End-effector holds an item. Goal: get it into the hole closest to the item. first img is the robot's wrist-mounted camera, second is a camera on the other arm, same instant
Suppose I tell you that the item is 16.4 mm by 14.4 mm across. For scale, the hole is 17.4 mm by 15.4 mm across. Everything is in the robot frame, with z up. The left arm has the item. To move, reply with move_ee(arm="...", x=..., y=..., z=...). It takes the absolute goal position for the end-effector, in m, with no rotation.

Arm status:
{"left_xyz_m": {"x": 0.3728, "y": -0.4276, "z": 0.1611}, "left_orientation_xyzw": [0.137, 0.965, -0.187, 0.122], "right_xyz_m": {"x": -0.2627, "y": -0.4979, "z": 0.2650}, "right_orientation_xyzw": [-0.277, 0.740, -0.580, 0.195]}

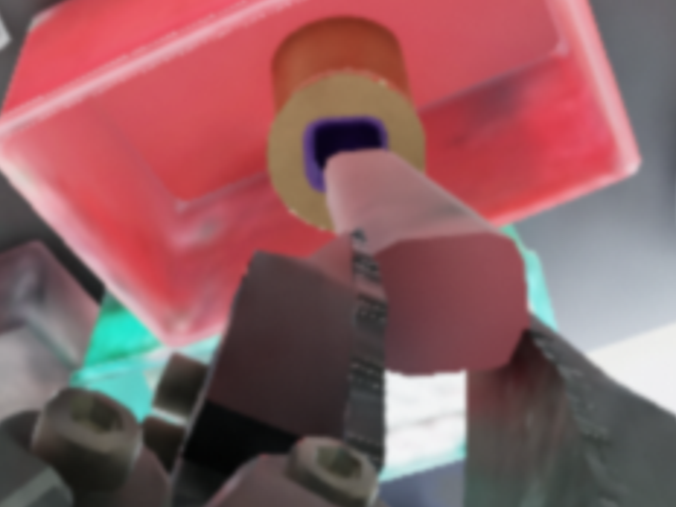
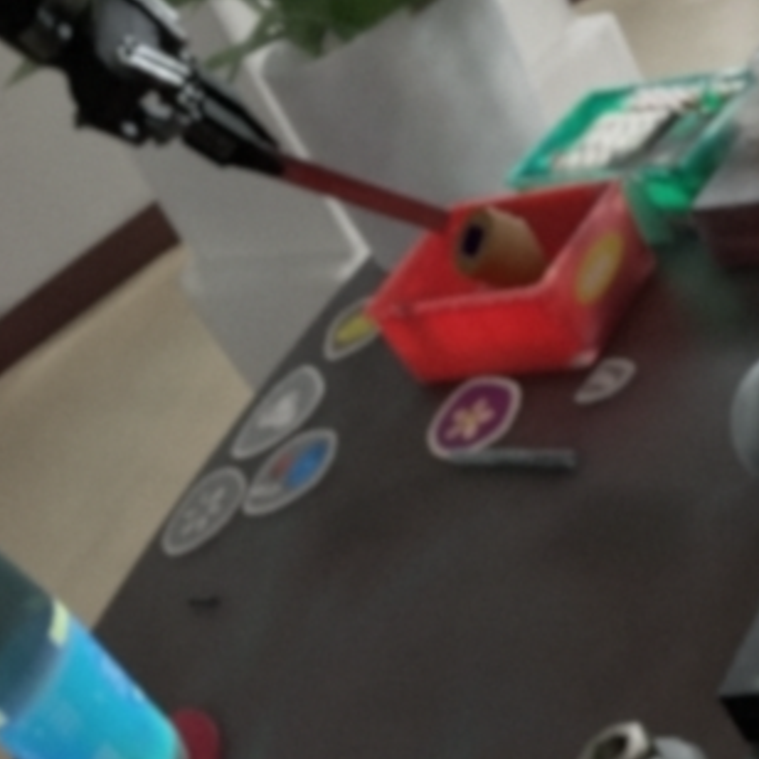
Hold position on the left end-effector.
move_ee(arm="left", x=0.3728, y=-0.4276, z=0.1611)
